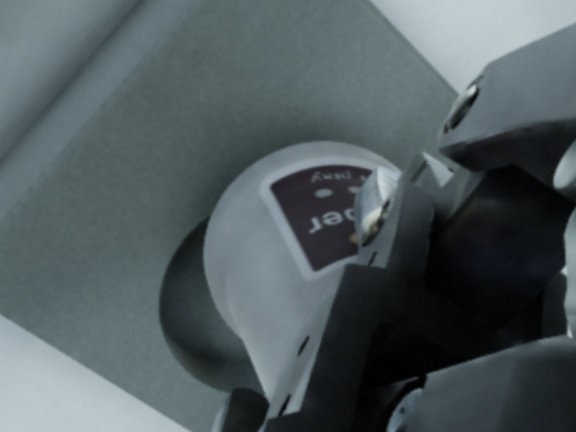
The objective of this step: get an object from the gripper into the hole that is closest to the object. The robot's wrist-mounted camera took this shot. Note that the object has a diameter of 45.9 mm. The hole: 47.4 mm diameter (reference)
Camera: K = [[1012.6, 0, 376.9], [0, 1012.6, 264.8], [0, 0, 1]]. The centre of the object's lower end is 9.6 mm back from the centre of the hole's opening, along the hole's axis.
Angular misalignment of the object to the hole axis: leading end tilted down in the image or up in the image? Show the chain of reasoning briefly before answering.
Leading end at (316, 247)
10 mm back along its center line: (327, 269)
If it were straight, that would be at (333, 266)
The difference has a component of 2.1 px down in the image
At about 4.71 px/mm, that's 2.1 / 4.71 = 0.4 mm
Its back end leans asin(0.4 / 10) = 2° that way, so its leading end points up in the image
Final answer: Up
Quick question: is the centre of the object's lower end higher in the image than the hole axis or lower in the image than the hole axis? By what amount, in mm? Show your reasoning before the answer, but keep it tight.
Leading end at (316, 247), hole at (270, 298)
Gap along the axis ≈ 9.6 mm
Pushed straight in, it lands at (302, 230)
Its miss has a component of 63.1 px up in the image
Scale that way ≈ 4.32 px/mm
Offset = 63.1 / 4.32 = 14.6 mm
Final answer: Higher, 14.6 mm
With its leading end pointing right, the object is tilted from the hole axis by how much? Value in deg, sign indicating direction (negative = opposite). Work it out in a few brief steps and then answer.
Leading end at (316, 247)
10 mm back along its center line: (327, 269)
If it were straight, that would be at (333, 266)
The difference has a component of 5.1 px left
At about 4.99 px/mm, that's 5.1 / 4.99 = 1.0 mm
Its back end leans asin(1.0 / 10) = 6° that way, so its leading end points right
Final answer: 6
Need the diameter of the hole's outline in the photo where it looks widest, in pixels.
222 px
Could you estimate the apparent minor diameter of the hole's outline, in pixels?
193 px
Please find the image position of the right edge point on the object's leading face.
(425, 235)
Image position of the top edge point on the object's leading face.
(314, 139)
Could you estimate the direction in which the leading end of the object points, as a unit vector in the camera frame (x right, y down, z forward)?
[-0.26, -0.44, 0.86]
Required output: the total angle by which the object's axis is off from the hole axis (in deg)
6°
